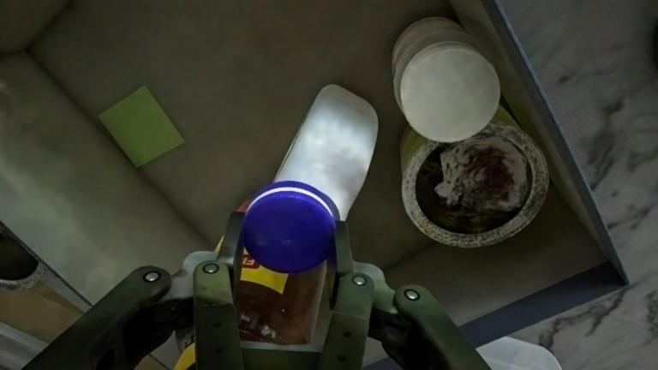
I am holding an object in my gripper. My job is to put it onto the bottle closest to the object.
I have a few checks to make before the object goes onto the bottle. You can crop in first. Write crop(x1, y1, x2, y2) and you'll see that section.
crop(200, 150, 380, 330)
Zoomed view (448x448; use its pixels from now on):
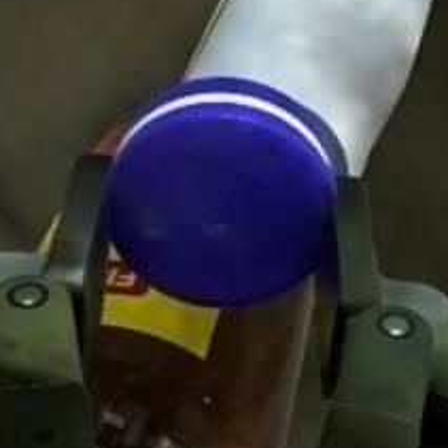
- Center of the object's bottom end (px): (226, 173)
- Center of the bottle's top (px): (262, 171)
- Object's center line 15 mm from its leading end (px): (220, 219)
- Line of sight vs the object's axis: 31.9 deg
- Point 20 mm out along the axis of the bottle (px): (243, 231)
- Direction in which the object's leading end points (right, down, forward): [-0.01, -0.46, 0.89]
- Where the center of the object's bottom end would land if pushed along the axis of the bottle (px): (230, 161)
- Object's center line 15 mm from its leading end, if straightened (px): (209, 218)

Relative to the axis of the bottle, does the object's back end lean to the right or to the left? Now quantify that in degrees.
Right, 6.7 deg

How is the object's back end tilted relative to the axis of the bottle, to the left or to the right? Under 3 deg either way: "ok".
Right

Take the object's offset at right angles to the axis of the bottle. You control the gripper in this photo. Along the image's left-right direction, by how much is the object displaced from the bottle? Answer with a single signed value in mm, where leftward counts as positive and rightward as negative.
+6 mm

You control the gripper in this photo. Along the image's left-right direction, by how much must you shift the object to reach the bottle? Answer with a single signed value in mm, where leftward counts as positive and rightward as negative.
-6 mm
